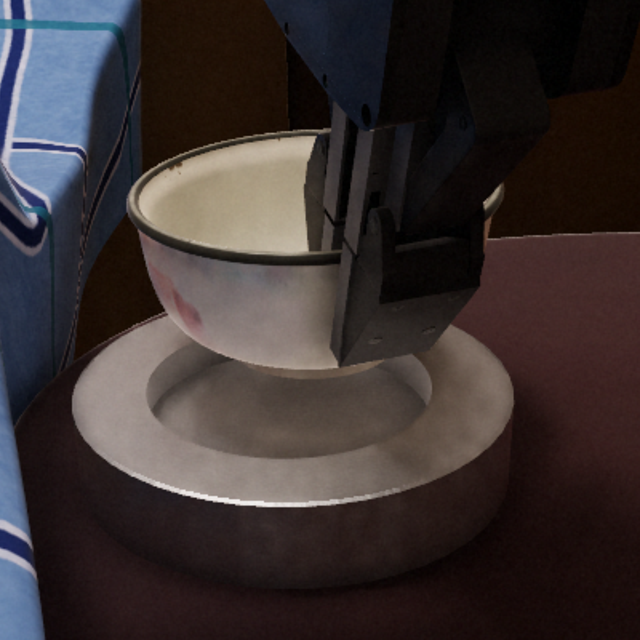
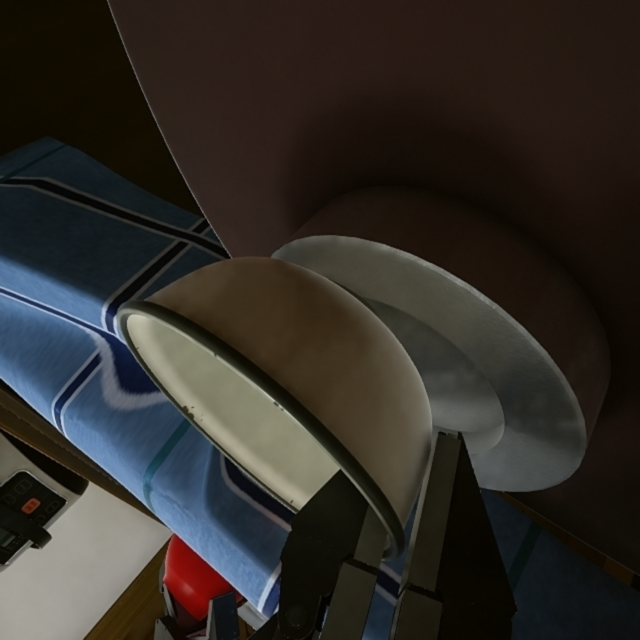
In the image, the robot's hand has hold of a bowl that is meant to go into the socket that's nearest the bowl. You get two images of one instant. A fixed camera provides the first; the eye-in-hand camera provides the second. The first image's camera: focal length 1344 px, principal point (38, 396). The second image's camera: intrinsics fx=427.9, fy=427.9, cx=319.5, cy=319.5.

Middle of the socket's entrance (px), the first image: (286, 384)
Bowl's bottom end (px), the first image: (311, 340)
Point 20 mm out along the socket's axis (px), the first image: (284, 323)
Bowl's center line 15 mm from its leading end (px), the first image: (311, 296)
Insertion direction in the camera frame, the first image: [0.11, 0.87, 0.48]
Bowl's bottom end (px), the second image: (340, 331)
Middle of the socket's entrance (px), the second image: (391, 380)
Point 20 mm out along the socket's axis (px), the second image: (362, 422)
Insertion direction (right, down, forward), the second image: [0.58, -0.66, 0.48]
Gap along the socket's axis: 1.3 mm
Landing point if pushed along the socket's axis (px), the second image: (342, 329)
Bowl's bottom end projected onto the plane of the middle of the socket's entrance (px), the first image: (311, 344)

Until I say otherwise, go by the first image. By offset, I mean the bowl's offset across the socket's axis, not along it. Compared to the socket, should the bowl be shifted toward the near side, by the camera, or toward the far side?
Toward the near side, 25.7 mm.

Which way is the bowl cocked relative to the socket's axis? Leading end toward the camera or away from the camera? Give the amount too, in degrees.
Toward, 1.0 degrees

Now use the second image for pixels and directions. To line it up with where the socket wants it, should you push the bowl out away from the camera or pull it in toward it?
Push out

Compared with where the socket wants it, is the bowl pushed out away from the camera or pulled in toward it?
Pulled in
